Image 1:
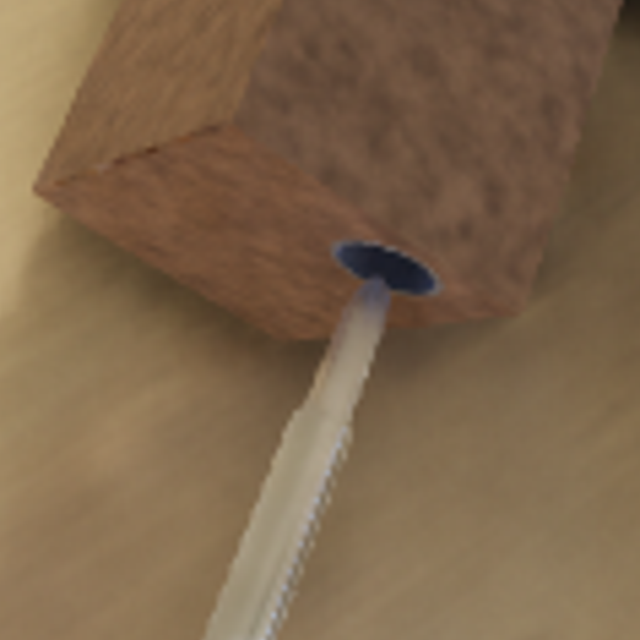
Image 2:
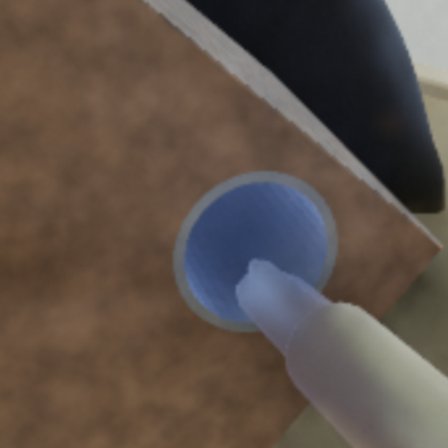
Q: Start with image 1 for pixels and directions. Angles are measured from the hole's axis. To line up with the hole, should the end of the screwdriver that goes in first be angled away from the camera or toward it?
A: toward

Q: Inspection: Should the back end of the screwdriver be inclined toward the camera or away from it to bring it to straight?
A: The back end should be inclined 8° away from the camera.

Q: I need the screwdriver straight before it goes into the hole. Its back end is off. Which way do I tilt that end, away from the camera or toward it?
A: Away from the camera.

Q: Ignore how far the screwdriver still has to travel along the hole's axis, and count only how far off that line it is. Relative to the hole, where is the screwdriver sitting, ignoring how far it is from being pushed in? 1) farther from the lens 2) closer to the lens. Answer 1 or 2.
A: 1

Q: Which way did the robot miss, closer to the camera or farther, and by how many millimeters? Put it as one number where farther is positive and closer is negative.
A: +1.7 mm
